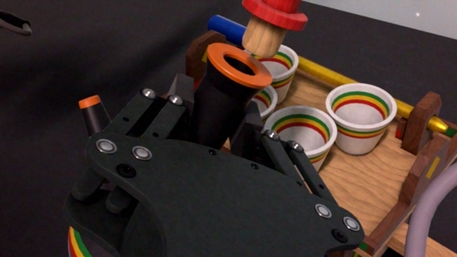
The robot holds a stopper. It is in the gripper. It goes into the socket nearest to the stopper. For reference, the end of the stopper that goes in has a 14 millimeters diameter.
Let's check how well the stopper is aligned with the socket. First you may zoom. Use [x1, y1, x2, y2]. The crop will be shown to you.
[190, 10, 310, 130]
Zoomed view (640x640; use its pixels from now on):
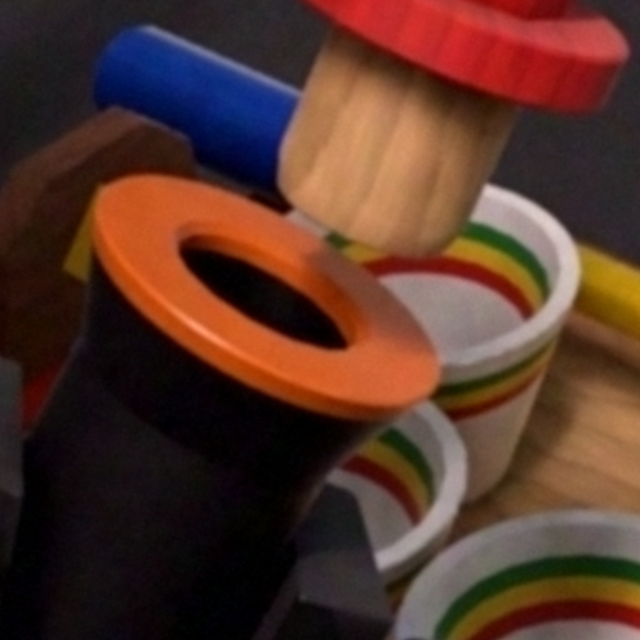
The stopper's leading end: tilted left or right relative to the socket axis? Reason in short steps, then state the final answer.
Leading end at [360, 218]
10 mm back along its center line: [417, 86]
If it were straight, that would be at [431, 95]
The difference has a component of 15.9 px left
At about 14.76 px/mm, that's 15.9 / 14.76 = 1.1 mm
Its back end leans asin(1.1 / 10) = 6° that way, so its leading end points right
Answer: Right
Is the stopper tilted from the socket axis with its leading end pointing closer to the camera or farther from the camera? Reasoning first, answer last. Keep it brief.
Leading end at [360, 218]
10 mm back along its center line: [417, 86]
If it were straight, that would be at [431, 95]
The difference has a component of 1.7 px farther from the camera
At about 4.16 px/mm, that's 1.7 / 4.16 = 0.4 mm
Its back end leans asin(0.4 / 10) = 2° that way, so its leading end points closer to the camera
Answer: Closer
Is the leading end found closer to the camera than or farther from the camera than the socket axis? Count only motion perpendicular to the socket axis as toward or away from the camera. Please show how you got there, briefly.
Leading end at [360, 218], socket at [272, 284]
Gap along the axis ≈ 8.3 mm
Pushed straight in, it lands at [304, 315]
Its miss has a component of 11.0 px closer to the camera
Scale that way ≈ 5.1 px/mm
Offset = 11.0 / 5.1 = 2.2 mm
Answer: Closer
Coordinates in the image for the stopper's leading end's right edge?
[448, 257]
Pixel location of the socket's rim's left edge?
[181, 232]
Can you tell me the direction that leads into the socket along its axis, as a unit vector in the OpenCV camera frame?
[-0.45, 0.76, 0.47]
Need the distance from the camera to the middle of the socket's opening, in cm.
19.3 cm
